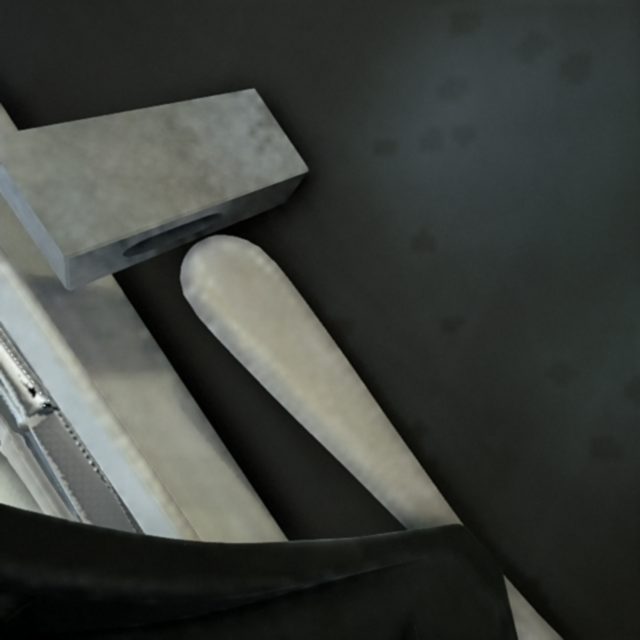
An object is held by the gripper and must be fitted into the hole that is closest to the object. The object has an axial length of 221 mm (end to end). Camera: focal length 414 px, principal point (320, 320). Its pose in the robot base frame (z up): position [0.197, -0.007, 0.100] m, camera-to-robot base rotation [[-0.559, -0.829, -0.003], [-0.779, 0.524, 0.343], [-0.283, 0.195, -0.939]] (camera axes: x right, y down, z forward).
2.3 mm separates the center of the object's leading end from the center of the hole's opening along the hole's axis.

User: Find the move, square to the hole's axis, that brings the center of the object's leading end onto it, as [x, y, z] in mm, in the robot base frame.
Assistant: [0.0, 0.4, 5.3]
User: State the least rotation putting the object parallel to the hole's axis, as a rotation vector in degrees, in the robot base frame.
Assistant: [0, 1, -6]
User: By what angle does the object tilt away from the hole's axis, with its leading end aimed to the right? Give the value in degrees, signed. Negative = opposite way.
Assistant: -5.8
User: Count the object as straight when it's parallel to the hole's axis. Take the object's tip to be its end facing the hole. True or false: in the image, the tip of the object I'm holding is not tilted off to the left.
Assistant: False
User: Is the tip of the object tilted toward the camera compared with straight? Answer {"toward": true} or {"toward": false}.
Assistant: {"toward": false}
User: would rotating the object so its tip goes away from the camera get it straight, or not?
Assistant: no
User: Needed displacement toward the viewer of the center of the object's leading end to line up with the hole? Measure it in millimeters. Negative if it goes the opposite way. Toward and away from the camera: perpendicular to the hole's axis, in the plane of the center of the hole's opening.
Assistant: 4.5
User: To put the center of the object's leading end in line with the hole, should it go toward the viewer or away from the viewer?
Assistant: Toward
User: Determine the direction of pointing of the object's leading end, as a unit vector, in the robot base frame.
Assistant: [0.99, 0.11, 0.02]
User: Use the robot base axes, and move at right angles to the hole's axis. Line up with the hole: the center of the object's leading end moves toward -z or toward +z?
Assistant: +z
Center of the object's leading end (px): (200, 241)
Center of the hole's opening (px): (177, 233)
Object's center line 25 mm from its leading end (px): (280, 336)
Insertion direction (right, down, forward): [-0.56, -0.83, 0.00]
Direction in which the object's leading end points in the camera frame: [-0.64, -0.76, 0.02]
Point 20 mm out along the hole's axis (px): (236, 320)
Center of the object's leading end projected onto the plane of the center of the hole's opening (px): (194, 232)
